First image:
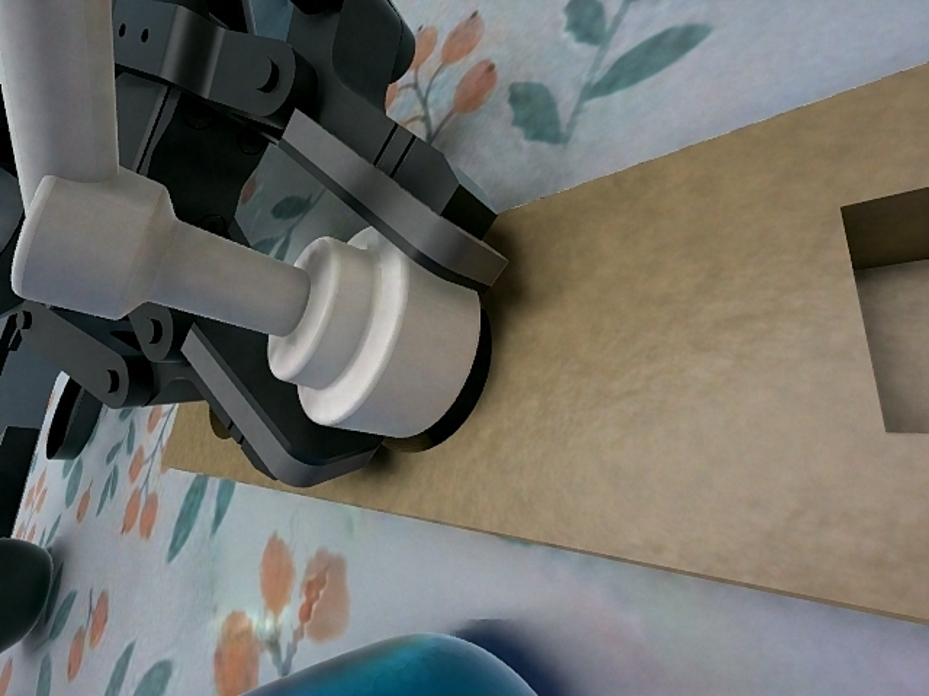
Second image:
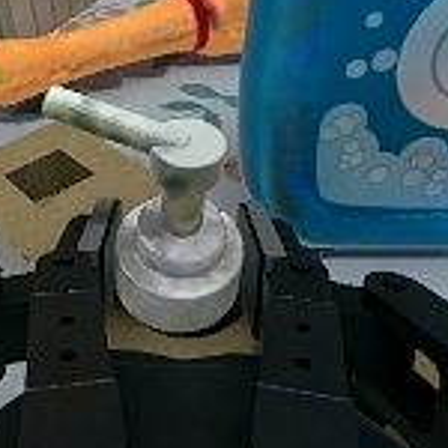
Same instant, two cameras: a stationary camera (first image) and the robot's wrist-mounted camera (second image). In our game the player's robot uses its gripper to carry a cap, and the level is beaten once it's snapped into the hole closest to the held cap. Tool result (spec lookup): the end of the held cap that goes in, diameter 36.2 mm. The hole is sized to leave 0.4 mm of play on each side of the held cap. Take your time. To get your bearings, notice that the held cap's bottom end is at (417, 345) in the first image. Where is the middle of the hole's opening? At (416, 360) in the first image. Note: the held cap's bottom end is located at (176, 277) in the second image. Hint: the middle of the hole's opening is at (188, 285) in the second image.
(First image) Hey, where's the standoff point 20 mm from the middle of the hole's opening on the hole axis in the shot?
(334, 332)
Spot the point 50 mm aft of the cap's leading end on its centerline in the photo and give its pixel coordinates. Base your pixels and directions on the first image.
(79, 233)
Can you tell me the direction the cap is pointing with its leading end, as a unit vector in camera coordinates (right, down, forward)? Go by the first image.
[0.72, 0.26, 0.65]
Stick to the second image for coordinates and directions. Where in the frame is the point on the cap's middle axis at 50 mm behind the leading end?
(187, 150)
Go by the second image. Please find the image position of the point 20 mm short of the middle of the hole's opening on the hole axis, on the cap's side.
(185, 234)
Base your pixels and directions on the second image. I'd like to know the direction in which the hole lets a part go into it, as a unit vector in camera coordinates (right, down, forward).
[0.06, 0.85, 0.52]
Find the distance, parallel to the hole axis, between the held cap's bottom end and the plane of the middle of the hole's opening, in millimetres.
3.0 mm
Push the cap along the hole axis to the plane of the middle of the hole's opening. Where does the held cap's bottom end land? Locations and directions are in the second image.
(177, 284)
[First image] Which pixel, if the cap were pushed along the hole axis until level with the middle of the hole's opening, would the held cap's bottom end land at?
(427, 349)
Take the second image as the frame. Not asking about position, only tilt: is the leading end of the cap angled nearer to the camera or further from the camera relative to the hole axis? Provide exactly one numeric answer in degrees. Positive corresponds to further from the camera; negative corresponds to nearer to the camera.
8
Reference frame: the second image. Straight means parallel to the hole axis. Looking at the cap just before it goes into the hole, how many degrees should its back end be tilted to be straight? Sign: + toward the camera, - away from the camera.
-8°
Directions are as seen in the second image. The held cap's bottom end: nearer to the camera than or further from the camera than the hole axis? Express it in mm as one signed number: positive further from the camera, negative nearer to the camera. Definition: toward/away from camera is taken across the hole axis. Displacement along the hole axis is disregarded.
0.7
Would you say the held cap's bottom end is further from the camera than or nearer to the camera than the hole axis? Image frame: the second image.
Further
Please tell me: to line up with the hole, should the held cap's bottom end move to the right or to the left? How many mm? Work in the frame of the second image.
Right, 3.4 mm
